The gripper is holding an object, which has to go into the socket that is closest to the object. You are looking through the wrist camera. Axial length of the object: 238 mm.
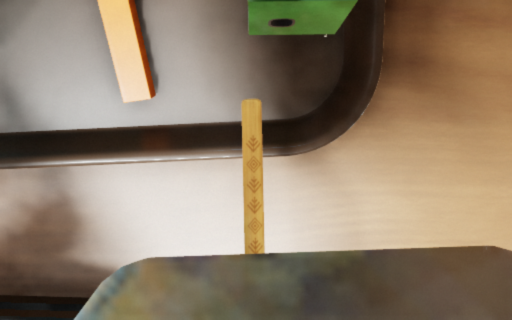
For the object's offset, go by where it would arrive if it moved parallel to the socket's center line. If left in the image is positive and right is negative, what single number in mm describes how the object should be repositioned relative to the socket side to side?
-11 mm
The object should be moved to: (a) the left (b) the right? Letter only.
b
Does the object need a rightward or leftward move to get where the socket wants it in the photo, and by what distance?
Rightward, 11 mm
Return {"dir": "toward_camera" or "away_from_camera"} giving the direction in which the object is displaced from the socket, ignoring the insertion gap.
{"dir": "toward_camera"}
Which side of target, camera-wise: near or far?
Near.
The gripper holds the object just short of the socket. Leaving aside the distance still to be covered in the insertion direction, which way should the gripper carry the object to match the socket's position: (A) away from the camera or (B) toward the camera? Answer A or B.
A
